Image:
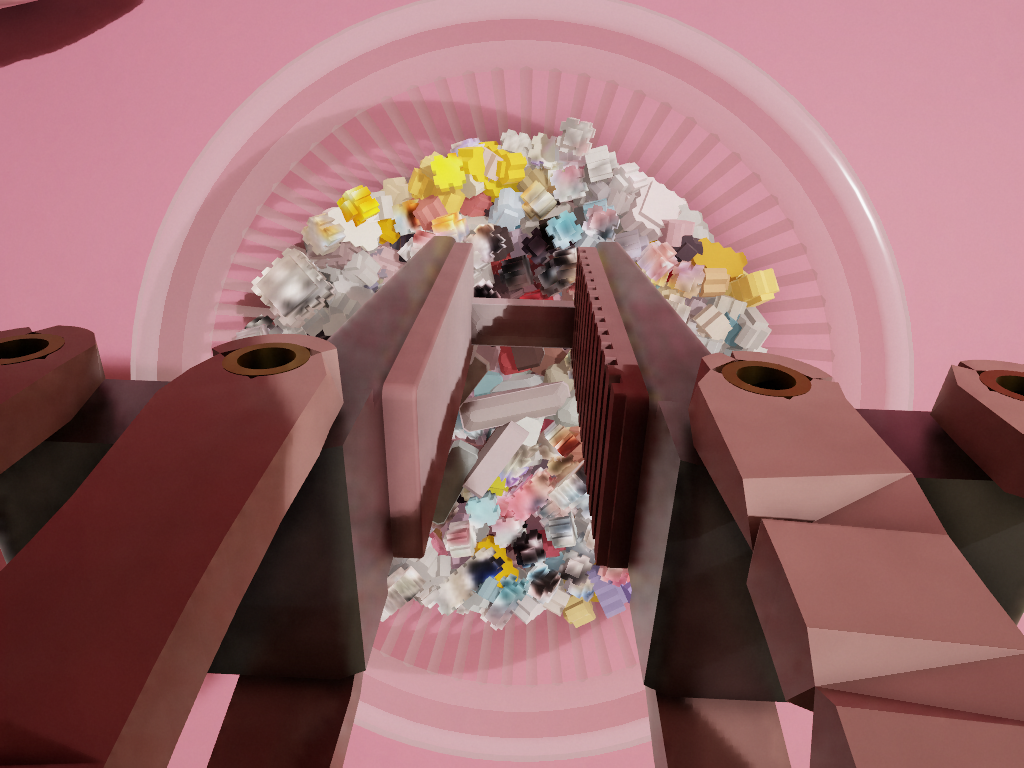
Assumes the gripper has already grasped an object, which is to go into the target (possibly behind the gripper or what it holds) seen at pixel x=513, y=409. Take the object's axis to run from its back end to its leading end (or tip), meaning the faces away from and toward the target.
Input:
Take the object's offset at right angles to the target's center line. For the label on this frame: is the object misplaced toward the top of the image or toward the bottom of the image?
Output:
Top

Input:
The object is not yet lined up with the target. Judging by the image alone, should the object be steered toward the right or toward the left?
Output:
Toward the left

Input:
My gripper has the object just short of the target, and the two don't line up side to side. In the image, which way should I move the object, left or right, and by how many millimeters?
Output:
Left, 1.9 mm

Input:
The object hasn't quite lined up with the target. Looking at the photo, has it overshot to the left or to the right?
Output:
It has overshot to the right.

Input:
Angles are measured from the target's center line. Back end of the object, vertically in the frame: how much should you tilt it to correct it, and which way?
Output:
10°, up

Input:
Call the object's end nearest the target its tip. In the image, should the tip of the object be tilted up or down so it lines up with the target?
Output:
down
